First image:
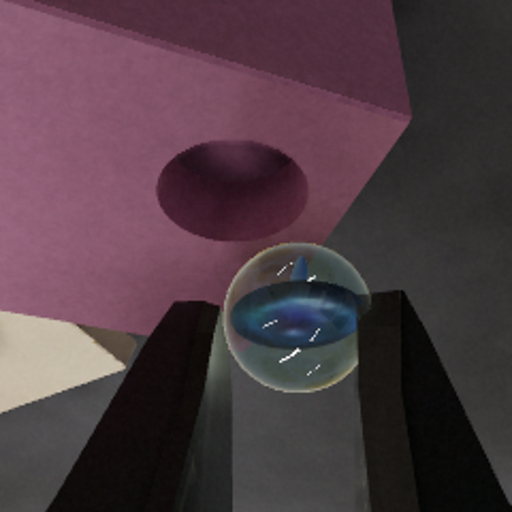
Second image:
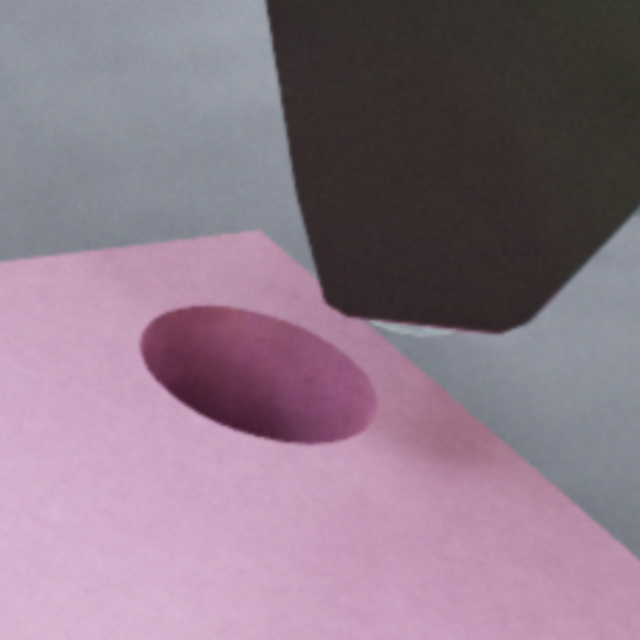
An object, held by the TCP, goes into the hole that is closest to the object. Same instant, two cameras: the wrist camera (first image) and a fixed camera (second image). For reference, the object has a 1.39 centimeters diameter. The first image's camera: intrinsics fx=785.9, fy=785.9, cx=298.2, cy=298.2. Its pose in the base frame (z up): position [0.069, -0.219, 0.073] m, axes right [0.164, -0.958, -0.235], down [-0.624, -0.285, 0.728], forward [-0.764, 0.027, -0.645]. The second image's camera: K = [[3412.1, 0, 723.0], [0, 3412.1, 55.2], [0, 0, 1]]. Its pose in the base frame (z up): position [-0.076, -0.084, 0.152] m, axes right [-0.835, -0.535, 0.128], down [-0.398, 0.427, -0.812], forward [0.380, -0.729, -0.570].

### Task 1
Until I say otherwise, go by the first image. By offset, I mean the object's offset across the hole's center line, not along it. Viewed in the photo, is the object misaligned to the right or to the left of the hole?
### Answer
Right

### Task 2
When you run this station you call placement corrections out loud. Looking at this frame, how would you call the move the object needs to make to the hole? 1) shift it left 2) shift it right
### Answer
1

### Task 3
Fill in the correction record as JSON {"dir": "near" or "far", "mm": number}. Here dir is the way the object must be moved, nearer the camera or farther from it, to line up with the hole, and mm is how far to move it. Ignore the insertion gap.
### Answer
{"dir": "near", "mm": 4}

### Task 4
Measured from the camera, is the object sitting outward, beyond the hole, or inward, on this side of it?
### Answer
Outward

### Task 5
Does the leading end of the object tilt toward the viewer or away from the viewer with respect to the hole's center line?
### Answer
toward

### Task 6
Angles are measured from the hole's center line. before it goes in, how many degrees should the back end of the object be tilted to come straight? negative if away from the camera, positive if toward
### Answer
+2°
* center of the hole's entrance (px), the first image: (233, 194)
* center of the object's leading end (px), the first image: (294, 256)
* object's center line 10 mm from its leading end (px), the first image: (300, 346)
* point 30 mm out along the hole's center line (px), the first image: (233, 498)
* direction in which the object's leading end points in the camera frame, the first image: [-0.06, -0.85, 0.53]
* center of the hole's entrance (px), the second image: (260, 373)
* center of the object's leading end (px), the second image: (386, 314)
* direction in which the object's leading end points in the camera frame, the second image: [-0.38, 0.85, 0.36]
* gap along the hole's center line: 4 mm
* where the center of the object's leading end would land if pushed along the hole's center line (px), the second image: (363, 374)
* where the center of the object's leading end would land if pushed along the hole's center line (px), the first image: (292, 221)
